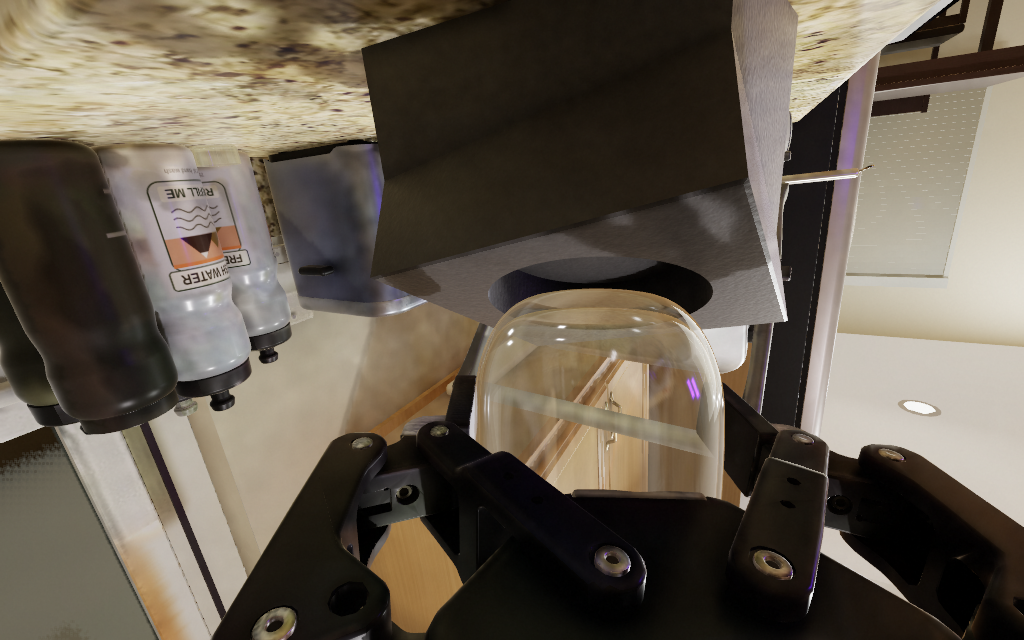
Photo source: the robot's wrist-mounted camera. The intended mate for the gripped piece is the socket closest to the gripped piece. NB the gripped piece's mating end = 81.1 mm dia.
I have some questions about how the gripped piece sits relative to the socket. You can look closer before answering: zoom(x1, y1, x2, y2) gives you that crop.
zoom(390, 100, 830, 540)
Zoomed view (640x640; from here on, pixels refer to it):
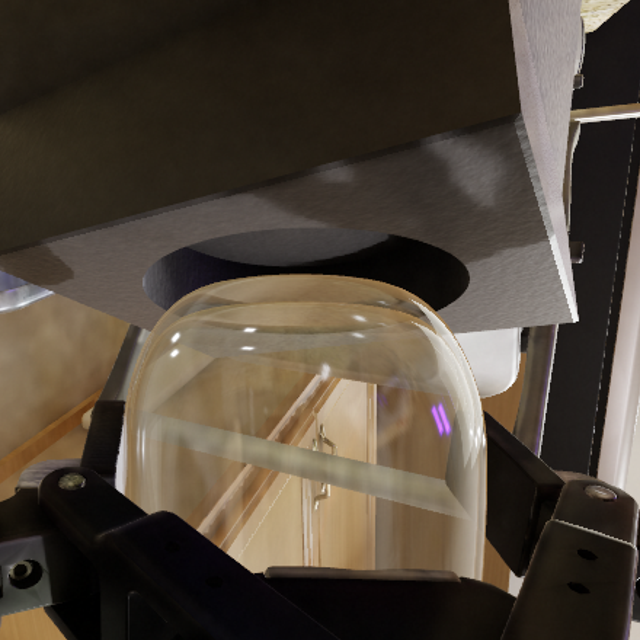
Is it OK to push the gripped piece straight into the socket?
No. Swing the gripped piece's back end 8° towards the camera, pivoting on its leading end. Move the gripped piece 13.3 mm away from the camera. Then guide it straight in.
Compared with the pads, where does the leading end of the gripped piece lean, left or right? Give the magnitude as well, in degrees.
0°
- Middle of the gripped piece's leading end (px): (295, 292)
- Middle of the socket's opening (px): (298, 293)
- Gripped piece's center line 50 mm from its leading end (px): (295, 497)
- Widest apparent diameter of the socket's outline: 326 px
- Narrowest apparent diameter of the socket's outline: 106 px
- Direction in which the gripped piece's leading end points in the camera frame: [0.03, -0.99, 0.14]
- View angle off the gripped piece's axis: 80°
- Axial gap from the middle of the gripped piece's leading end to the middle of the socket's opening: 4.2 mm
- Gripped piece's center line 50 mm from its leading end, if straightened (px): (296, 499)
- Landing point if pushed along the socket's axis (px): (295, 276)
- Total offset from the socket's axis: 13.3 mm
